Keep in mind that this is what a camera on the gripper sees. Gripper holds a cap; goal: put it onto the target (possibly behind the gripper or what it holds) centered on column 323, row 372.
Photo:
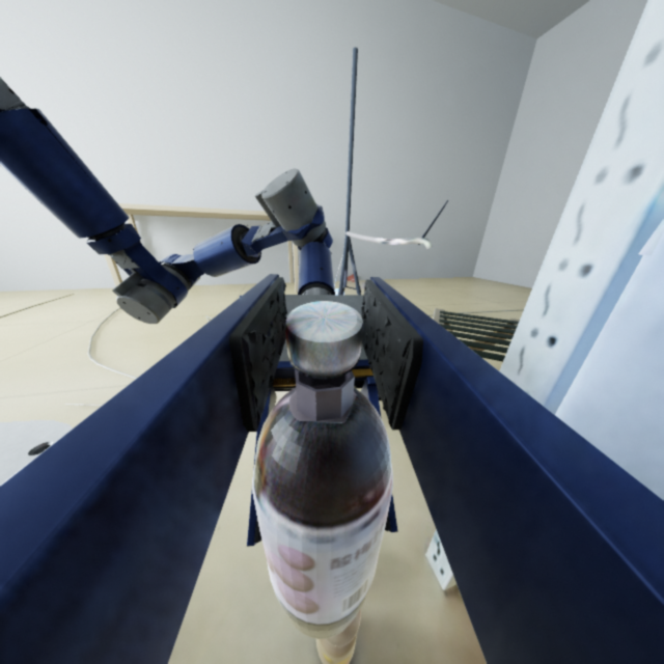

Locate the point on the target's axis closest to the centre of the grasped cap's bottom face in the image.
(323, 358)
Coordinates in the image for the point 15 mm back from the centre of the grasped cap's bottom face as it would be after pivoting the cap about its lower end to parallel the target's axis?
(324, 320)
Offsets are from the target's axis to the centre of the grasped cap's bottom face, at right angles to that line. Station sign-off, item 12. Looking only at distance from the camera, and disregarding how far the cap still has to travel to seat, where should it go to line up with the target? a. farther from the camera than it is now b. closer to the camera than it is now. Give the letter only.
b
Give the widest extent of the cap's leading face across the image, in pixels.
72 px
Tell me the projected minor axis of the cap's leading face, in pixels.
48 px
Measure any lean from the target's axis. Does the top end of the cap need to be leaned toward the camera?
No
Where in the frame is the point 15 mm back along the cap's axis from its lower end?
(324, 324)
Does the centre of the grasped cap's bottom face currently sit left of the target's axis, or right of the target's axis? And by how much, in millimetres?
Right, 0.2 mm
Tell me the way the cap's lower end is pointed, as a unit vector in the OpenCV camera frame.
[-0.02, 0.81, 0.58]
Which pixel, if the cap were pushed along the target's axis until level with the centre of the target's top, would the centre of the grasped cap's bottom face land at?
(324, 365)
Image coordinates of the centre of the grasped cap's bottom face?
(324, 352)
